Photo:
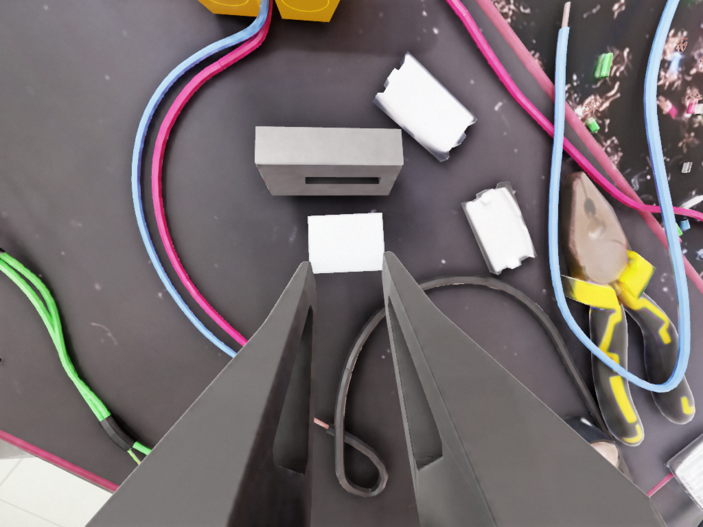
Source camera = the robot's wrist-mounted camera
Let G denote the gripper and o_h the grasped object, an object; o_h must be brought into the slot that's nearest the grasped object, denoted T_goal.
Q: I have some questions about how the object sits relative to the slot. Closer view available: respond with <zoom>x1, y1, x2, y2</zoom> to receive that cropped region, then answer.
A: <zoom>250, 140, 430, 320</zoom>
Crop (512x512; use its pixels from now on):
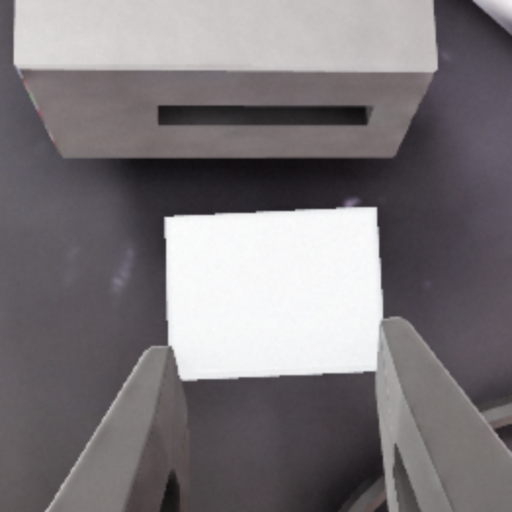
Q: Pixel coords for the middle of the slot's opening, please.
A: (264, 115)
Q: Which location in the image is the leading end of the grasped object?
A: (270, 215)
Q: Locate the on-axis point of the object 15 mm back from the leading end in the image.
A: (275, 326)
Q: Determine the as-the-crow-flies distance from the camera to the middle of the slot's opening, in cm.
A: 11.8 cm
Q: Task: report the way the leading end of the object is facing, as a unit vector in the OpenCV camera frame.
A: [-0.05, -0.99, 0.14]
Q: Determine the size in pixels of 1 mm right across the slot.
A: 6.9
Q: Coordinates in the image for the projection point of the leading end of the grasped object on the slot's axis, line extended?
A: (268, 232)
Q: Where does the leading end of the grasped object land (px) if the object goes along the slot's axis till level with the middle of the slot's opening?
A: (266, 92)
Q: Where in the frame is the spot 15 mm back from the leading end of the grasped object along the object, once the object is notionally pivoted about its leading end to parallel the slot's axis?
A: (274, 326)
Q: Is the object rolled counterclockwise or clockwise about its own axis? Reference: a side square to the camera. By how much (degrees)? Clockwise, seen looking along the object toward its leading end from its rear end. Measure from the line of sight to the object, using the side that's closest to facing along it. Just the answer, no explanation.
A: 1 degree counterclockwise
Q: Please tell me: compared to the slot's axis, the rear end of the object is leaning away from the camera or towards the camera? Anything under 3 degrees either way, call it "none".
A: none
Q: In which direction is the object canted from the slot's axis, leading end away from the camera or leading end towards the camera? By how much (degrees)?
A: 2 degrees towards
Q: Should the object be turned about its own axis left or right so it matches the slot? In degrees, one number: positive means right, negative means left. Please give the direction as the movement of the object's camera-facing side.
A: 5
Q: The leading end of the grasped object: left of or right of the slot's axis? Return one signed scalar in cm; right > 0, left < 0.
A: 0.04
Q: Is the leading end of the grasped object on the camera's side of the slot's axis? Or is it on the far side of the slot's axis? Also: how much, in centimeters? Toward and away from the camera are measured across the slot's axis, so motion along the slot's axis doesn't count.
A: 0.68 cm to the camera's side
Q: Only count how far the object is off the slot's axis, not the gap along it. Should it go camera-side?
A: No.
